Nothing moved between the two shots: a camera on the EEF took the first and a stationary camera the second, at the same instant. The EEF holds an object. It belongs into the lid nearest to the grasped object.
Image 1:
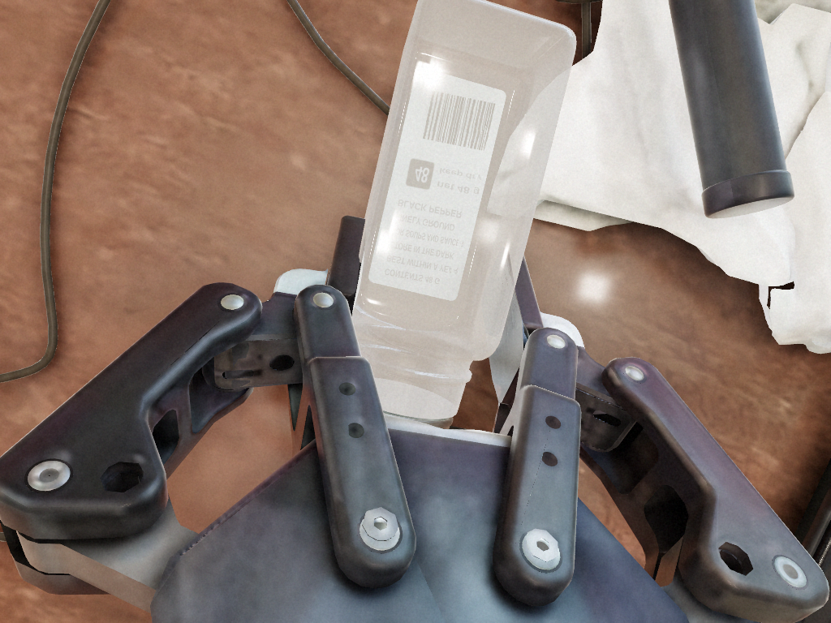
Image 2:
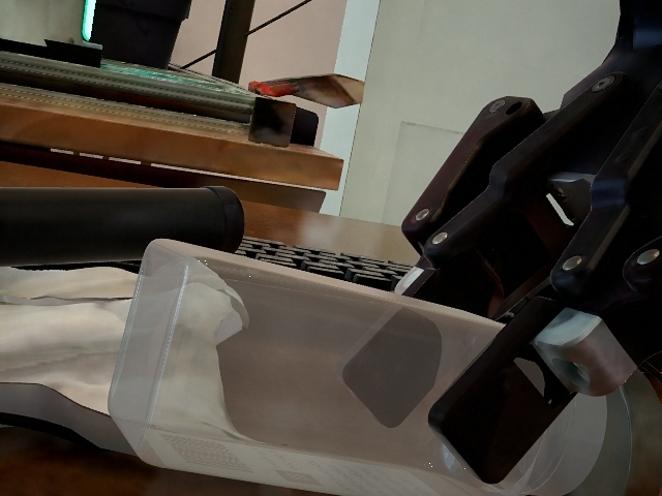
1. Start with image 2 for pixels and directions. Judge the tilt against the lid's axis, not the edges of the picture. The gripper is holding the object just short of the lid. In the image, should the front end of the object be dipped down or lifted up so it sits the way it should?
up
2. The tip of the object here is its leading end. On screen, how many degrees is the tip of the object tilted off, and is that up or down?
6°, down
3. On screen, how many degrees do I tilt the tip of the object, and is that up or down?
6°, up
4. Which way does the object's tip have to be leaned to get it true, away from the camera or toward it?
Toward
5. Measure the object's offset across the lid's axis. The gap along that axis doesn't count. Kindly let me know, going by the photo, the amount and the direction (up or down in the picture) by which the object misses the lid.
Up, 4.8 mm
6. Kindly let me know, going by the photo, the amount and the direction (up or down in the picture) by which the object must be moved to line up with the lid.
Down, 4.8 mm
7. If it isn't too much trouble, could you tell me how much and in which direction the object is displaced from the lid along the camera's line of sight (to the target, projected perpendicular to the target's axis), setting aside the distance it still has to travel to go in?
3.3 mm away from the camera
